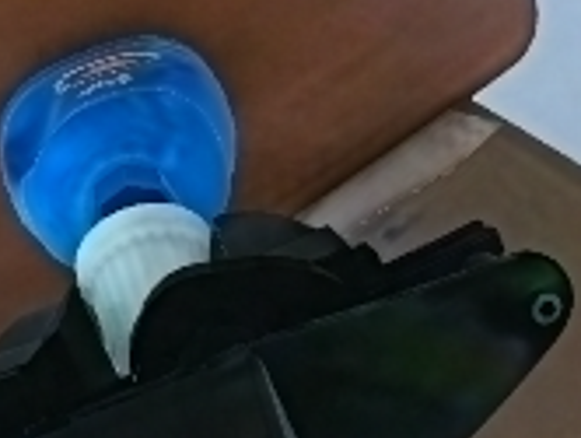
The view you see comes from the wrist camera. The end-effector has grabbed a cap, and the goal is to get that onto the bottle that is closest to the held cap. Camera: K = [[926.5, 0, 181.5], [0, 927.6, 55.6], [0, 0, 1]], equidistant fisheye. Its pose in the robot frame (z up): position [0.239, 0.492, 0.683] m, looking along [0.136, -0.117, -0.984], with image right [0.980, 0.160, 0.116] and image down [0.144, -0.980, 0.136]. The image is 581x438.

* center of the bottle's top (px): x=137, y=224
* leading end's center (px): x=143, y=253
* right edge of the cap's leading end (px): x=211, y=235
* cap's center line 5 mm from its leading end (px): x=150, y=272
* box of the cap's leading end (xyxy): [74, 200, 211, 302]
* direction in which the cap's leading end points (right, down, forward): [-0.25, -0.51, 0.82]
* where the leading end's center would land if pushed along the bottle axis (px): x=134, y=211
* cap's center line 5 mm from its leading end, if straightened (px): x=146, y=263

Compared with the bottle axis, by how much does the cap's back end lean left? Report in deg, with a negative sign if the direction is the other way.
-4

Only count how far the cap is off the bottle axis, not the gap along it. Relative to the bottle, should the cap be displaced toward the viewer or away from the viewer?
Away from the viewer

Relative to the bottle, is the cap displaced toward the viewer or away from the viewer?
Toward the viewer

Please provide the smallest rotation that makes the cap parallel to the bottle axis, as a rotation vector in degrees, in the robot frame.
[-22, -12, 0]

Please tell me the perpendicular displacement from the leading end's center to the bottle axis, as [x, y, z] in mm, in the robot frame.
[1.1, -2.7, 0.0]

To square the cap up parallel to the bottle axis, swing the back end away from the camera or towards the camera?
towards

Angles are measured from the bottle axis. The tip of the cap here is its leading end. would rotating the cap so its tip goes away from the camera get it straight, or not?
yes
